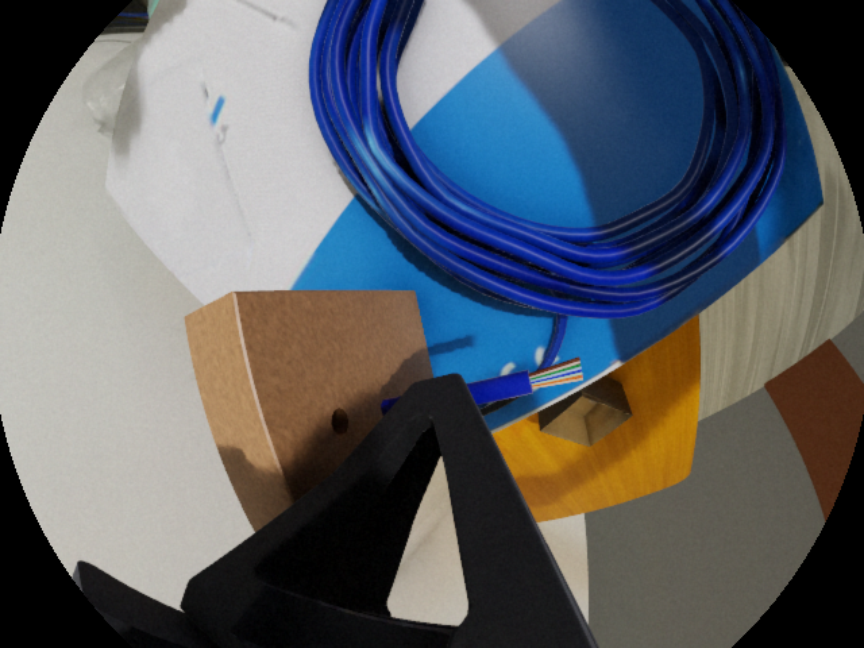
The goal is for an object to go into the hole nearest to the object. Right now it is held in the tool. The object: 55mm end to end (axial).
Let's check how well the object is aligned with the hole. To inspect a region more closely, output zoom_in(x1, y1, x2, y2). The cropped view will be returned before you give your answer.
zoom_in(290, 320, 430, 460)
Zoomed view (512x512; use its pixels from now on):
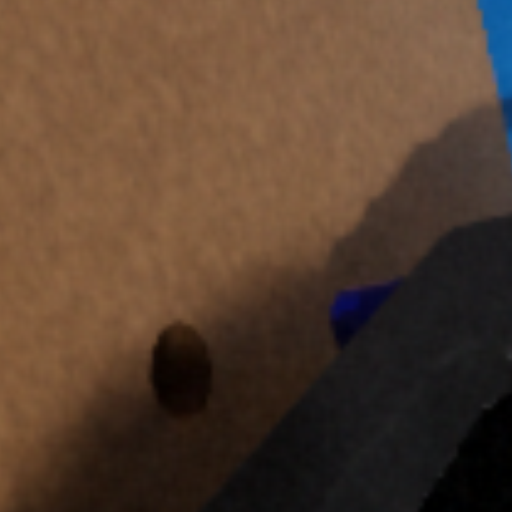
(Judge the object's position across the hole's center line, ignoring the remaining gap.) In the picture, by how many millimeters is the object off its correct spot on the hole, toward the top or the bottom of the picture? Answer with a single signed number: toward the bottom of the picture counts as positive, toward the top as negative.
-3 mm
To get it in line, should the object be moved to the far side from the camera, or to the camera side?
To the camera side, 9 mm.
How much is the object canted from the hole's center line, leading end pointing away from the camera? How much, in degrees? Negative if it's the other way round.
4
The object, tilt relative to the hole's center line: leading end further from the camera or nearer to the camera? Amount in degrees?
Further, 4°
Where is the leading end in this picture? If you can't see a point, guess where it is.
[352, 324]
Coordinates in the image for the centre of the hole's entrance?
[181, 371]
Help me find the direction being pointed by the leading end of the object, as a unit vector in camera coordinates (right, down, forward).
[-0.90, 0.26, 0.36]
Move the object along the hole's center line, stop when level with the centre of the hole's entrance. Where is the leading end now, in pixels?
[241, 332]
